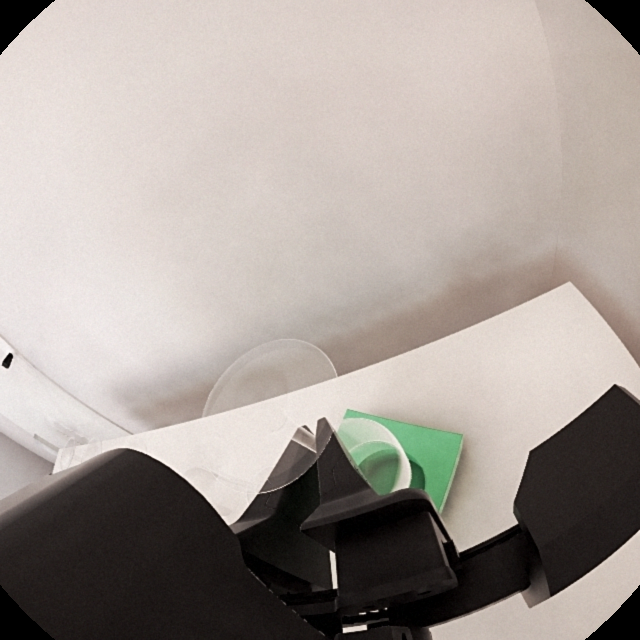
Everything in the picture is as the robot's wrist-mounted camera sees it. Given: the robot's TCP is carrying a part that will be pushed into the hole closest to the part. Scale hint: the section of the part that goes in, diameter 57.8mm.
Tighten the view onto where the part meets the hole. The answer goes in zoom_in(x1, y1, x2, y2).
zoom_in(180, 310, 490, 620)
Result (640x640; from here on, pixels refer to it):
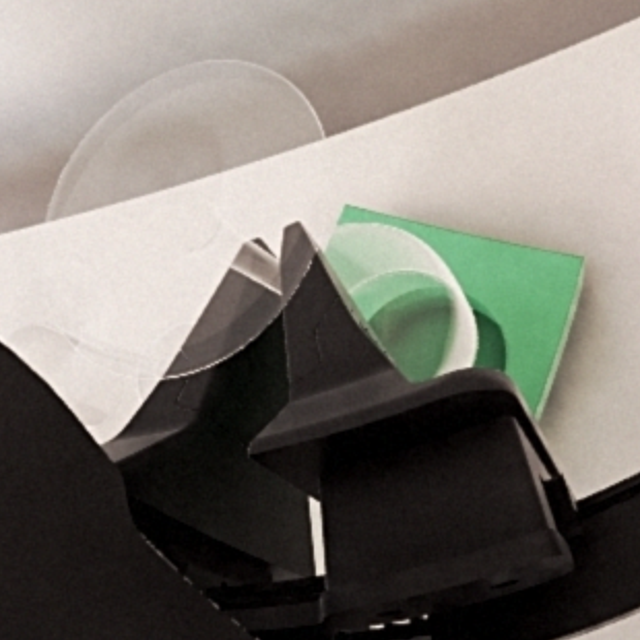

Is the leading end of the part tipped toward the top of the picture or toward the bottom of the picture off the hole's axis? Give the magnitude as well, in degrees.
1° up

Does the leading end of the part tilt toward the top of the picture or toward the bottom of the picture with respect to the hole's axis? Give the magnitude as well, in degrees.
1° up

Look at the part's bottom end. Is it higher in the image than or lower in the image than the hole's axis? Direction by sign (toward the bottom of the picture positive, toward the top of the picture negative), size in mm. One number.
-3.0

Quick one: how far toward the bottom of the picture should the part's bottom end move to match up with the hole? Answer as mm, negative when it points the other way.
3.0

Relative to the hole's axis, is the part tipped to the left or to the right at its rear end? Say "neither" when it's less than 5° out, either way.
neither
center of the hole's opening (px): [427, 360]
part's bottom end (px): [399, 344]
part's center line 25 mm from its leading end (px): [377, 332]
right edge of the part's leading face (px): [478, 330]
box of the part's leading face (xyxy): [325, 270, 478, 421]
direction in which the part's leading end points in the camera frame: [0.43, 0.61, 0.67]

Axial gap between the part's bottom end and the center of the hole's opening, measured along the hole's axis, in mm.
Unclear when looking along the axis: roughly 13 to 37 mm. A look from the side would settle it.
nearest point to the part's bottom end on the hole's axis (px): [412, 351]
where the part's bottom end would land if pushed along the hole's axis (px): [415, 354]
